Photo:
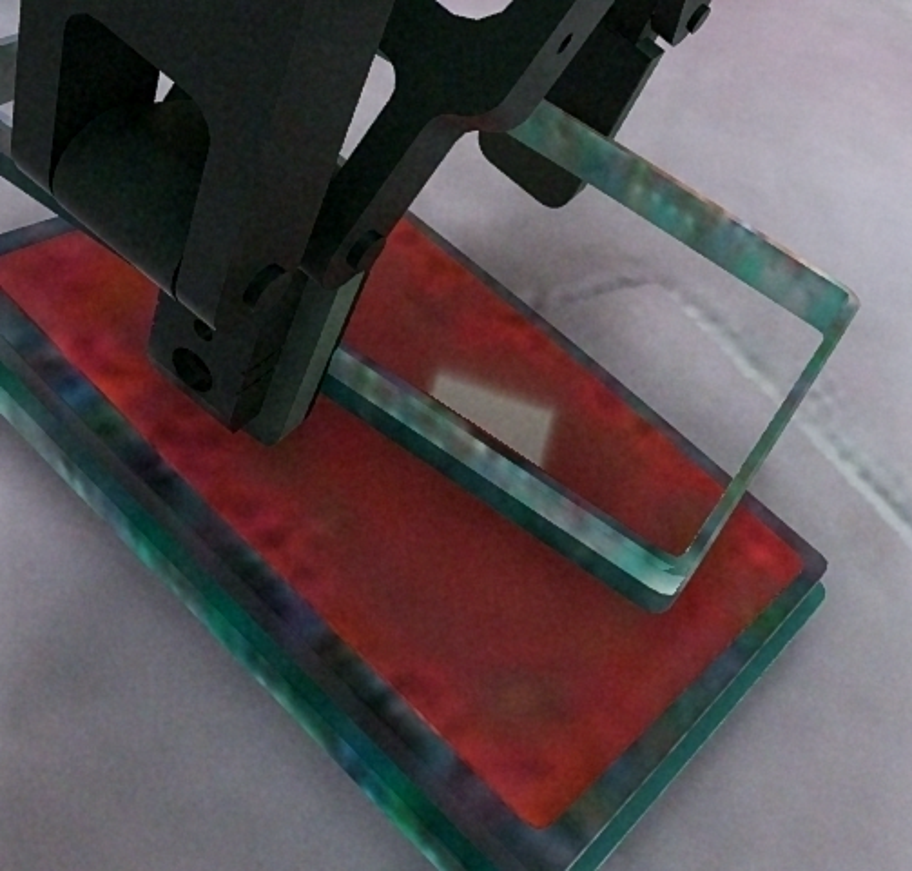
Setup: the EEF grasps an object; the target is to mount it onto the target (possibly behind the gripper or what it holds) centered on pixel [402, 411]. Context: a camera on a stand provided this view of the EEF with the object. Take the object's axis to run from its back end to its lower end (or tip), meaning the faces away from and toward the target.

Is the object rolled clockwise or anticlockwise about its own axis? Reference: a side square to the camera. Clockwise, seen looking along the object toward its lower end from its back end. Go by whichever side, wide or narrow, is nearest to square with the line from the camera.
Clockwise

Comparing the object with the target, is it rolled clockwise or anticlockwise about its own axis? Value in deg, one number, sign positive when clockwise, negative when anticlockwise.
-10

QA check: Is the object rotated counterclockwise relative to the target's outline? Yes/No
Yes

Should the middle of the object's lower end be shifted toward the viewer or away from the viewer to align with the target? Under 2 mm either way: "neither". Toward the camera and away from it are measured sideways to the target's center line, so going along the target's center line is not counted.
Toward

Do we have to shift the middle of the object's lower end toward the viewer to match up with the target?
Yes

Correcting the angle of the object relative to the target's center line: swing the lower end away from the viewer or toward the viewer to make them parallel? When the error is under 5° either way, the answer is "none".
none

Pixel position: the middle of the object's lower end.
(429, 238)

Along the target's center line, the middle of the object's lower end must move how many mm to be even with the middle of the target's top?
8.8 mm

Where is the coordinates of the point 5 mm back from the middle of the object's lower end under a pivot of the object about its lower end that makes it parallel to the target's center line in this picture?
(435, 214)
